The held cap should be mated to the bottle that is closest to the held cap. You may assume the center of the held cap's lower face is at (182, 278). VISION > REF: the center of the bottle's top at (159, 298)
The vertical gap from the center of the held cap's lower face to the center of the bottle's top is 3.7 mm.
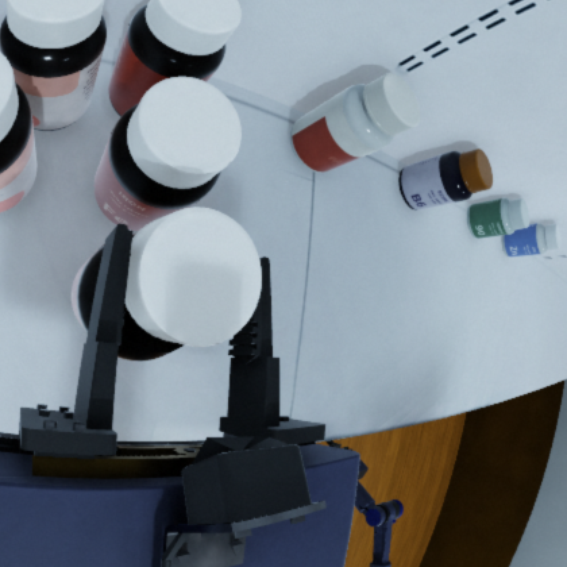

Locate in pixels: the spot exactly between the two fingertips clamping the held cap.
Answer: (190, 250)
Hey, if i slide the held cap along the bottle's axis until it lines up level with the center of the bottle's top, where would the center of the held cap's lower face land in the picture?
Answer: (179, 278)
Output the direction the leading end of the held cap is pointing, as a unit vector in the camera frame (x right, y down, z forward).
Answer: [-0.44, 0.06, 0.90]
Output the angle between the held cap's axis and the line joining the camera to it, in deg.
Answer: 24
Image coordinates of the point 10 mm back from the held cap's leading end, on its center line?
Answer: (194, 277)
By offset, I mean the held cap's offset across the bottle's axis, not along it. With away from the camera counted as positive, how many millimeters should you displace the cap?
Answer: -8 mm
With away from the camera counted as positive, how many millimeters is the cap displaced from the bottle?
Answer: 8 mm
